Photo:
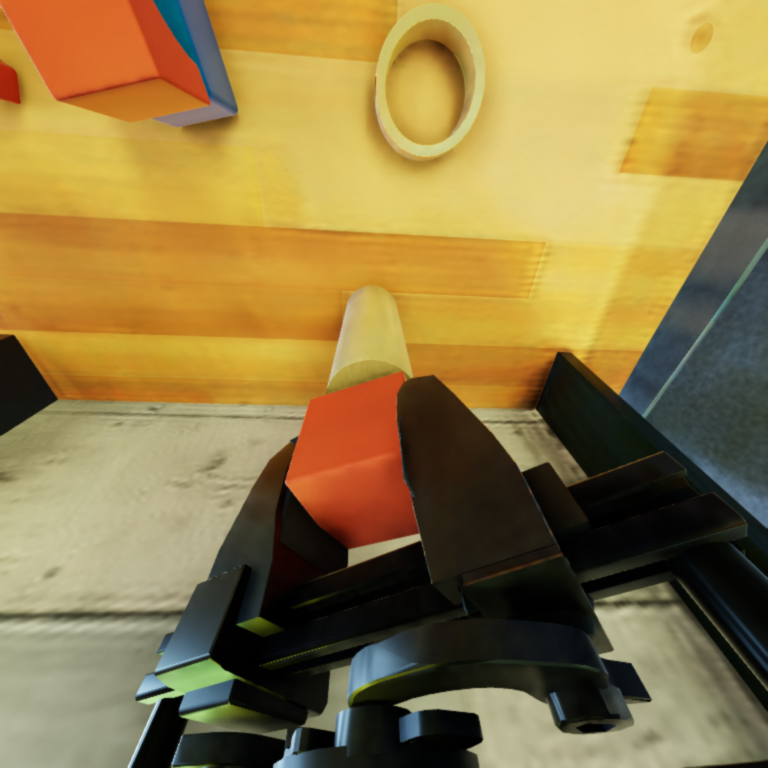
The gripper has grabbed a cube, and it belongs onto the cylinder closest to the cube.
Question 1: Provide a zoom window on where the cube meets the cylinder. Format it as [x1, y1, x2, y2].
[260, 300, 510, 550]
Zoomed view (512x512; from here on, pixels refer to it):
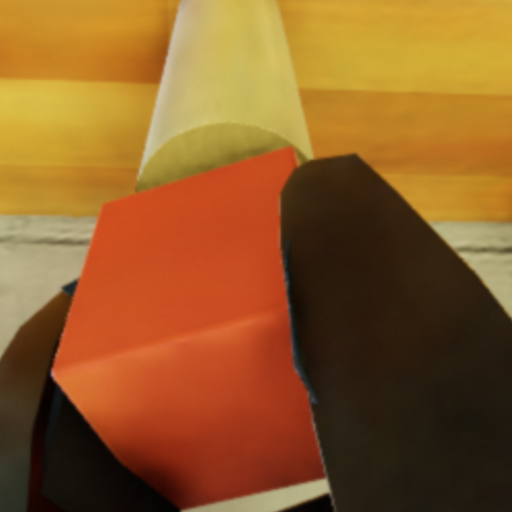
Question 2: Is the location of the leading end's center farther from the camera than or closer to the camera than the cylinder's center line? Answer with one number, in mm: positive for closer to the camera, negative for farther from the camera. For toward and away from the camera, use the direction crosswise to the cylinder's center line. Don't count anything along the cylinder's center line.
-5
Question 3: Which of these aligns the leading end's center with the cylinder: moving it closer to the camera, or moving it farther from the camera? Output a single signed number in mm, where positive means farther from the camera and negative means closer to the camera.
-5
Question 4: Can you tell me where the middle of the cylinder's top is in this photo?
(228, 204)
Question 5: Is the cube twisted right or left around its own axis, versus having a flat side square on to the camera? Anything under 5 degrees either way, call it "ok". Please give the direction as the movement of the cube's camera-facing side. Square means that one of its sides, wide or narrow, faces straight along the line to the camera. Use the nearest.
left
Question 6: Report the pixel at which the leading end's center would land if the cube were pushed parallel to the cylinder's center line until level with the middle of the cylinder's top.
(229, 230)
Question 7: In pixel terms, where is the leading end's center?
(229, 249)
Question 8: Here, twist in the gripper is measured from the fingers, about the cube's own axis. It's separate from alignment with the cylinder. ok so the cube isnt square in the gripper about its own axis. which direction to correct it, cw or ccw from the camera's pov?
ccw
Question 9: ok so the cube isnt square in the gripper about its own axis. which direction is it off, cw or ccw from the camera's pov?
cw
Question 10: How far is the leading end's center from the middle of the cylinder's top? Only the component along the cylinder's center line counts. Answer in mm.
5 mm
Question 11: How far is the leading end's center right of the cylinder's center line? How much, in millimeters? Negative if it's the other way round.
0
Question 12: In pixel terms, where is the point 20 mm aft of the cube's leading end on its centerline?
(229, 350)
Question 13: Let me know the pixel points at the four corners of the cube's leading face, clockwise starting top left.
(100, 201), (292, 142), (344, 291), (178, 336)
